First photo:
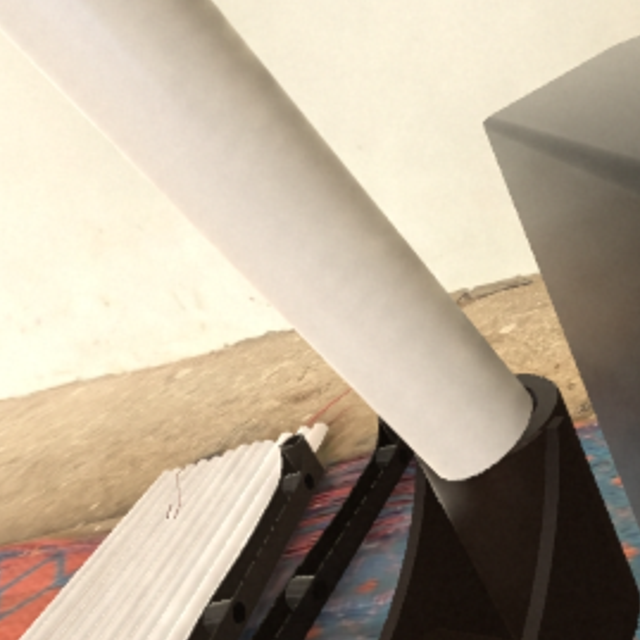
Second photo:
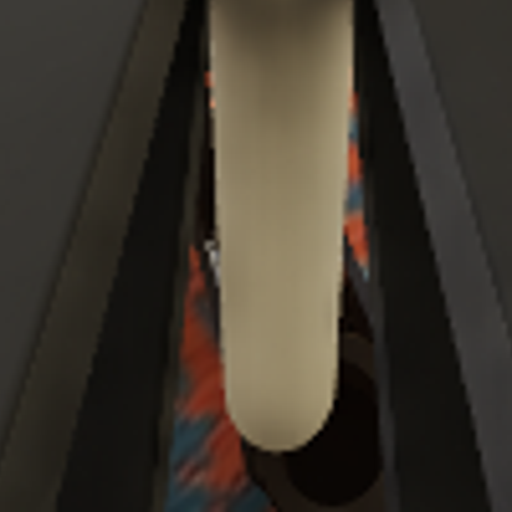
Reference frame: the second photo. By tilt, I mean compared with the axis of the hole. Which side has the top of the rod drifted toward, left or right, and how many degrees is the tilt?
Right, 4°
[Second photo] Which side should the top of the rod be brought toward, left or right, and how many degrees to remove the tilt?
Left, 4°
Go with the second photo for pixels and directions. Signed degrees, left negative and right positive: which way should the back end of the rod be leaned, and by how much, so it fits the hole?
-4°
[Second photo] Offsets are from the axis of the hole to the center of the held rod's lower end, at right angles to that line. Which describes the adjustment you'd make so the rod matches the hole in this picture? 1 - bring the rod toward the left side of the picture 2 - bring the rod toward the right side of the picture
2
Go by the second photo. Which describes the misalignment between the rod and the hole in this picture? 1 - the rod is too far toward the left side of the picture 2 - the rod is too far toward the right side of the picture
1
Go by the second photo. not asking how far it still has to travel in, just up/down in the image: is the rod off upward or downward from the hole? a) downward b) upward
b
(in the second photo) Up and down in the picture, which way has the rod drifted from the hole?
Up
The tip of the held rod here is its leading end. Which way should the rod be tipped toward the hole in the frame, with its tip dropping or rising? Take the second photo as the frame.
rising
